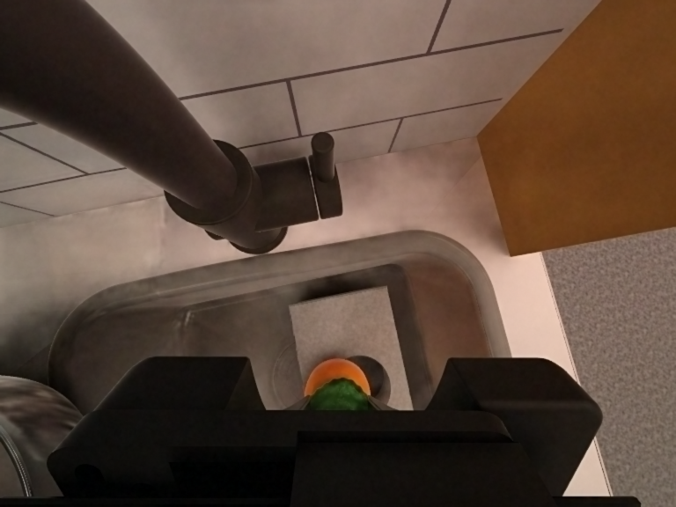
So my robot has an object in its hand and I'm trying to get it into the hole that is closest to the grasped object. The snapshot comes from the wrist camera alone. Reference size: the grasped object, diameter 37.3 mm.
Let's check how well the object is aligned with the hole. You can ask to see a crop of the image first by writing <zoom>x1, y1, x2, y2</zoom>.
<zoom>230, 300, 410, 480</zoom>
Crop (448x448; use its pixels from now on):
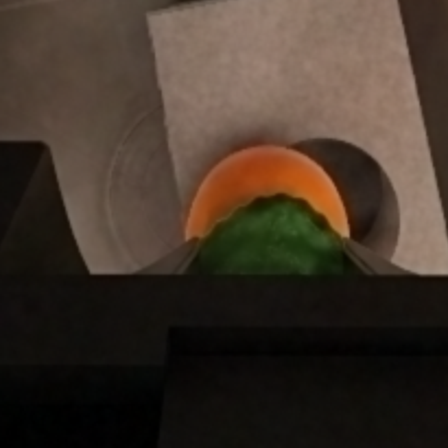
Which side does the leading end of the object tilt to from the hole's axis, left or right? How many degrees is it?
0 degrees
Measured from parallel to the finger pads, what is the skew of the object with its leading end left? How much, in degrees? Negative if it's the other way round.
-1
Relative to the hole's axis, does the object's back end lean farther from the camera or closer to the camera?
closer
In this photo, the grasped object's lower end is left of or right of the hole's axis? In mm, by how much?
left, 13.3 mm
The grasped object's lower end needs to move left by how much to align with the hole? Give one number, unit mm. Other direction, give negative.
-13.3
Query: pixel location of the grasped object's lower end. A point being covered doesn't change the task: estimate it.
(267, 223)
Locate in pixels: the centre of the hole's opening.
(322, 219)
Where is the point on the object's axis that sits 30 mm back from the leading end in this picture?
(267, 266)
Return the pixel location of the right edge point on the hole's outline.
(399, 207)
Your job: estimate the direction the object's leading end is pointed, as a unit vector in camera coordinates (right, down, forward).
[0.00, 0.18, 0.98]
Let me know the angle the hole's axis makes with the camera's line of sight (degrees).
19 degrees
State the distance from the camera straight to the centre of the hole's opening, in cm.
19.4 cm
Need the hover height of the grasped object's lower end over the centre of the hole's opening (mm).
1.4 mm
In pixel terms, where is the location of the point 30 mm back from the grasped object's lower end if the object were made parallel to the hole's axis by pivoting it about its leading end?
(269, 275)
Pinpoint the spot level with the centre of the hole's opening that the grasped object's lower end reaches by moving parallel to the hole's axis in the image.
(267, 221)
